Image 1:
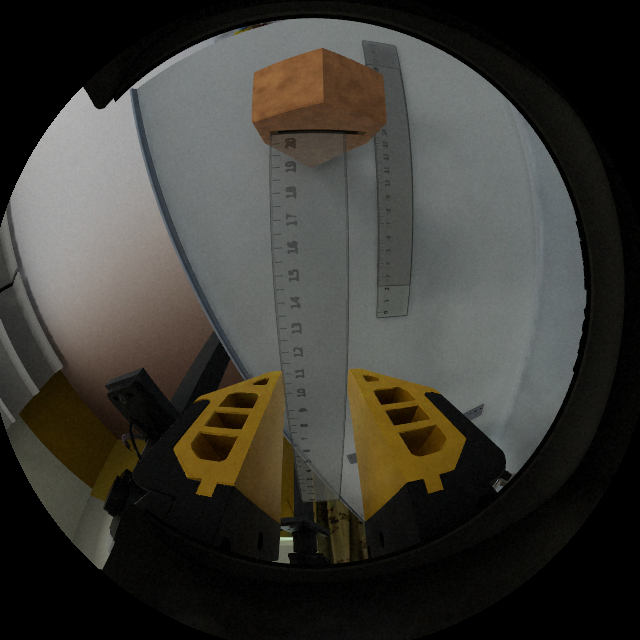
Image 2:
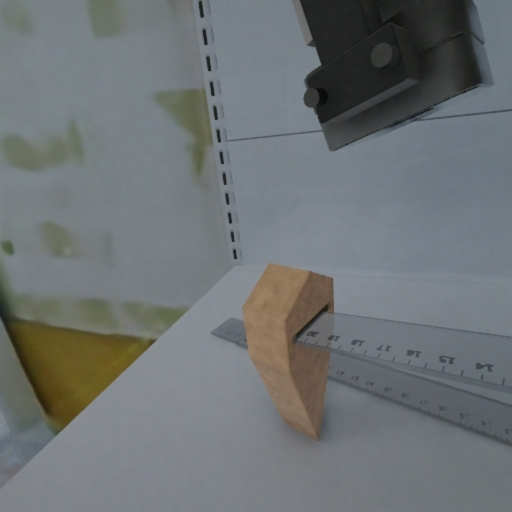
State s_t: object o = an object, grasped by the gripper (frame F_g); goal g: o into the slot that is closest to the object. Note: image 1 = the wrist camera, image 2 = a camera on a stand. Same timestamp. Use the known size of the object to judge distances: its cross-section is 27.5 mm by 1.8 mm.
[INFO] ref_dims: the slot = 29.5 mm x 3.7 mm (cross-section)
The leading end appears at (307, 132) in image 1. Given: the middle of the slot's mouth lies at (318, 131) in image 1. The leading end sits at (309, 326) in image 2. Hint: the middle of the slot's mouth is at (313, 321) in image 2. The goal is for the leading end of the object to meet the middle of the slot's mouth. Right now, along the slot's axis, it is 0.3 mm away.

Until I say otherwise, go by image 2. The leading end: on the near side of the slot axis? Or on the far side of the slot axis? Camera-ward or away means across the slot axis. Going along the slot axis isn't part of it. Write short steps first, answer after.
Image 2: leading end at (309, 326), slot at (313, 321)
Image 1: leading end at (307, 132), slot at (318, 131)
Let g be the gap along the axis, d the offset away from image 2's camera, and s the offset downward in image 2
s ≈ 2.7 mm
In image 2 it looks -0.9 mm out along the axis: 0.9 g + 0.43 d = -0.9
In image 1 it looks -3.9 mm across the axis (right is positive): 0.76 d - 0.65 s = -3.9
Solving: g = 0.3 mm, d = -2.8 mm
Answer: near side
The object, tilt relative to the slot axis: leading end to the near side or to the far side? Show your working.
If it were straight, the object would be seen about 64° from end-on
It's seen about 60° from end-on
Its rear end leans 64 - 60 = 4° to the near side, so its leading end points to the far side
Answer: far side
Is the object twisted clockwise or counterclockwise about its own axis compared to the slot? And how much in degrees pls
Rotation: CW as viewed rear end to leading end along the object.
0 degrees
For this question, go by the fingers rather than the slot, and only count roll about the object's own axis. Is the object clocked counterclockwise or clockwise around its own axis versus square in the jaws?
clockwise
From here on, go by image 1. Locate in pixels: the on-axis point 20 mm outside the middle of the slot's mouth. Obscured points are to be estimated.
(318, 179)
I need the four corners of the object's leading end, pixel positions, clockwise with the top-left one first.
(269, 133), (345, 132), (344, 134), (270, 135)
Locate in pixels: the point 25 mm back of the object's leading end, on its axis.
(308, 192)
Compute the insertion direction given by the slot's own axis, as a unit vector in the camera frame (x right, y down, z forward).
[-0.01, -0.90, -0.44]
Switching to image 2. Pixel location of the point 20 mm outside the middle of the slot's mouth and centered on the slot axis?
(355, 333)
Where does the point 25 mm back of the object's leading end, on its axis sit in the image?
(363, 336)
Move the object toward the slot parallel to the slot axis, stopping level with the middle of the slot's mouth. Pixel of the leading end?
(308, 326)
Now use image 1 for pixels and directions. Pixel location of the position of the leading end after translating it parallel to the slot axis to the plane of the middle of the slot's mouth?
(307, 131)
